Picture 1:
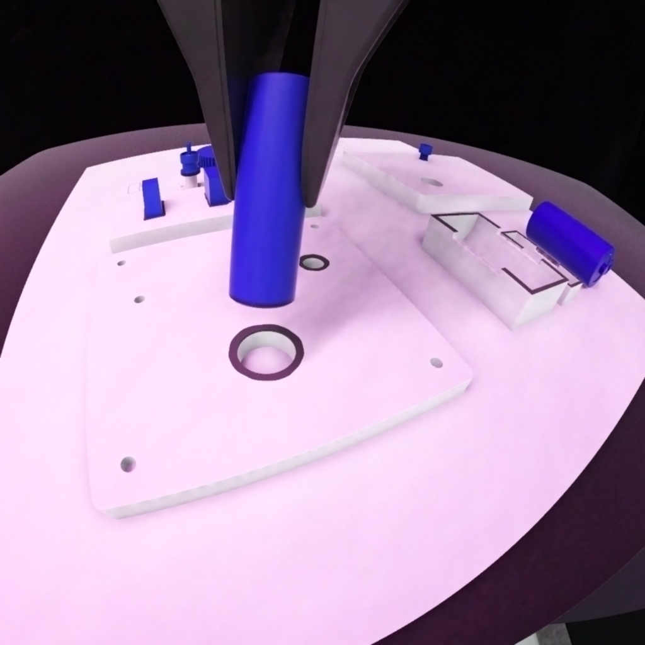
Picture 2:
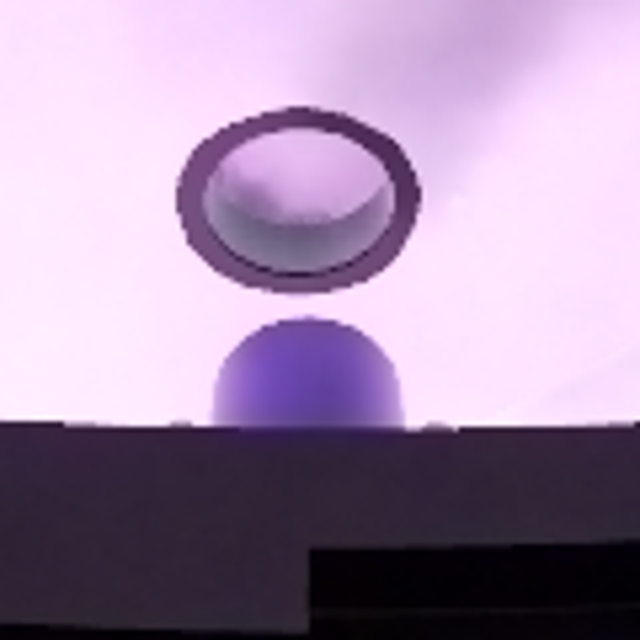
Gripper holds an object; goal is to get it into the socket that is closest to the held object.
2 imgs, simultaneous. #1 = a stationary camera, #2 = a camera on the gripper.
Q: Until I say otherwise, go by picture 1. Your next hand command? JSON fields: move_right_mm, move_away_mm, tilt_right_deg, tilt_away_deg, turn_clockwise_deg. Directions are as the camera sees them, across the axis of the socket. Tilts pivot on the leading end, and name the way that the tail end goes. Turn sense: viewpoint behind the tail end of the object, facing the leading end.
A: {"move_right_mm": 0.7, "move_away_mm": 3.5, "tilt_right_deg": -5, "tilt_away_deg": -20, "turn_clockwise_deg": 0}
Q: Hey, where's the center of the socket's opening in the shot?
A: x=266, y=350
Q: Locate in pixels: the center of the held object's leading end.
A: x=261, y=296
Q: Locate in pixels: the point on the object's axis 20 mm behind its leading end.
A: x=269, y=210
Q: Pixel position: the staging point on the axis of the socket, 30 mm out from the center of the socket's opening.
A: x=264, y=262
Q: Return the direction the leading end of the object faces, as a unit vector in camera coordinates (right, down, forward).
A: [-0.13, 0.91, 0.39]
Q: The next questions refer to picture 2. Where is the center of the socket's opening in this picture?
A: x=299, y=205
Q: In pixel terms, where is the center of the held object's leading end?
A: x=307, y=399
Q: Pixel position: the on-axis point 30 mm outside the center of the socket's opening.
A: x=303, y=427
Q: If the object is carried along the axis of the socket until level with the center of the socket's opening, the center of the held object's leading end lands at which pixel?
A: x=304, y=236
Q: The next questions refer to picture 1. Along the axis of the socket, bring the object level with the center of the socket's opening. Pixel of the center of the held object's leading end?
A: x=264, y=359
